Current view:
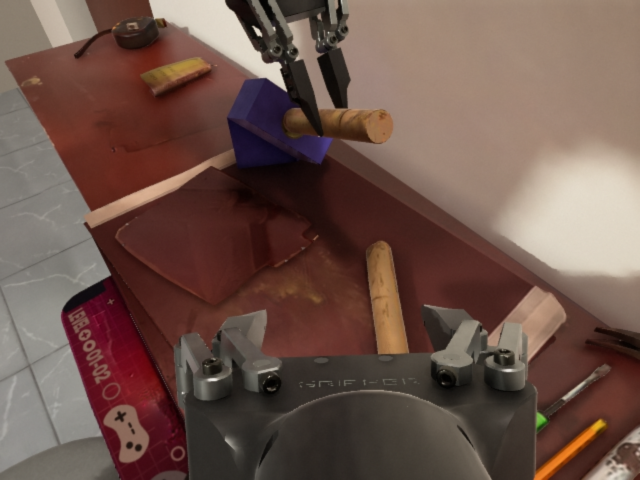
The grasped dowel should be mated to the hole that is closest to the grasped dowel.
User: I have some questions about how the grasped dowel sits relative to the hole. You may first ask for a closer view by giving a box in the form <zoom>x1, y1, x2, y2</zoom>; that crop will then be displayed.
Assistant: <zoom>250, 70, 350, 170</zoom>
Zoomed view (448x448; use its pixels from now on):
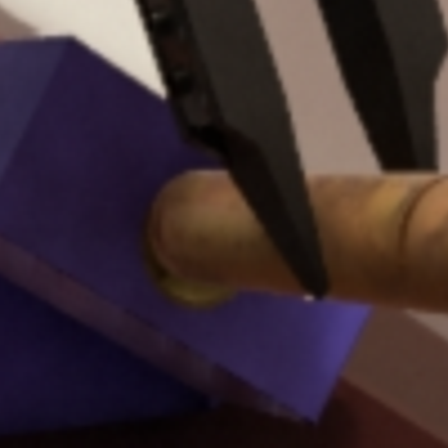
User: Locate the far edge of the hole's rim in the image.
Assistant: [249, 249]
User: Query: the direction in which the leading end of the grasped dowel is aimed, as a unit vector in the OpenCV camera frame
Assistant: [-0.47, -0.26, 0.84]
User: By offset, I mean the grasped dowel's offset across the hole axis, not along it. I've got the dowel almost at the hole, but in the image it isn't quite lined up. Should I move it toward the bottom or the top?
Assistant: bottom
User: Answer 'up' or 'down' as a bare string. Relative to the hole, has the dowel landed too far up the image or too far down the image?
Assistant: up
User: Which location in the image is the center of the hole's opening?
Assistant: [199, 243]
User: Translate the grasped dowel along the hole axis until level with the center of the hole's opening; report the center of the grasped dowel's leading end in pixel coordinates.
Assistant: [166, 224]
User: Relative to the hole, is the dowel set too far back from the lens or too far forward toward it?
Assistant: Too far forward toward the lens, 8 mm.
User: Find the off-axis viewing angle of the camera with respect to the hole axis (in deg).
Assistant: 25
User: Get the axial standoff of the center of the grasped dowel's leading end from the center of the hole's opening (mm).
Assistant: 16
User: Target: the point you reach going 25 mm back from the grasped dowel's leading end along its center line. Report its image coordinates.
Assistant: [250, 231]
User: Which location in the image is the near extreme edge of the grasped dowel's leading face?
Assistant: [147, 221]
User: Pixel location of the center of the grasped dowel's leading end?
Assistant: [197, 227]
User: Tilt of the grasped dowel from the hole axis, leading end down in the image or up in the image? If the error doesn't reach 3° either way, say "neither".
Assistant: neither
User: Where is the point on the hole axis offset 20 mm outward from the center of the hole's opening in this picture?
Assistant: [239, 248]
